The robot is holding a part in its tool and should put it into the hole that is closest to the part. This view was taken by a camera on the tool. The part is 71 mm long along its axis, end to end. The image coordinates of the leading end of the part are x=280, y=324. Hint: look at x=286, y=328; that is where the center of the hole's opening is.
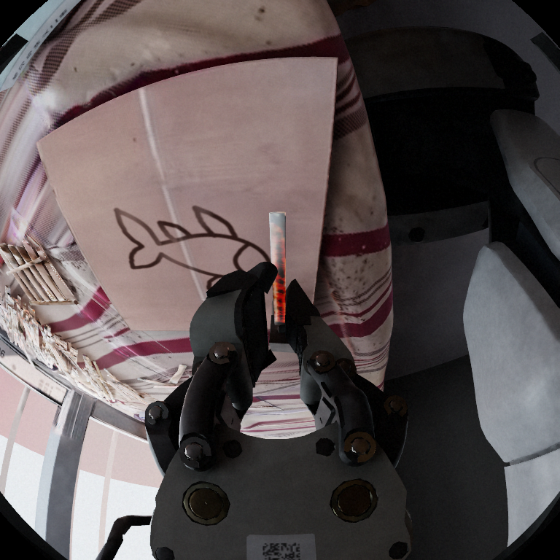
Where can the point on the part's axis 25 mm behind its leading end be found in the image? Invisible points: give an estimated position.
x=279, y=294
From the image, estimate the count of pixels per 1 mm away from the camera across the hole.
1.6
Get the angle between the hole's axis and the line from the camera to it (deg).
16
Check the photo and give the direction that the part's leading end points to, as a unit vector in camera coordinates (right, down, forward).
[0.02, 0.74, 0.68]
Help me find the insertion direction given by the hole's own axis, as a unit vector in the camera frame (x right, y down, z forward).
[0.03, 0.46, 0.89]
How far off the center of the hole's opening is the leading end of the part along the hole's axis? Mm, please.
1.5 mm
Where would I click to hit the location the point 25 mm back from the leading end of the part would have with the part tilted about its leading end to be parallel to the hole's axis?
x=278, y=309
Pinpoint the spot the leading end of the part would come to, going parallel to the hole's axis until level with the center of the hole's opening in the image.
x=280, y=325
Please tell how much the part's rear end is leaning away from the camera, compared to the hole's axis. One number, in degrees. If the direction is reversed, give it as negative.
20
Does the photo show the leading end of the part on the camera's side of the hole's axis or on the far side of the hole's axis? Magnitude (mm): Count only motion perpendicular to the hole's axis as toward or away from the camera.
2.4 mm to the far side
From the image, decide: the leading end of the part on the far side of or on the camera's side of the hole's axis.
far side
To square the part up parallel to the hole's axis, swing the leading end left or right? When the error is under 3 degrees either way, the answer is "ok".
ok
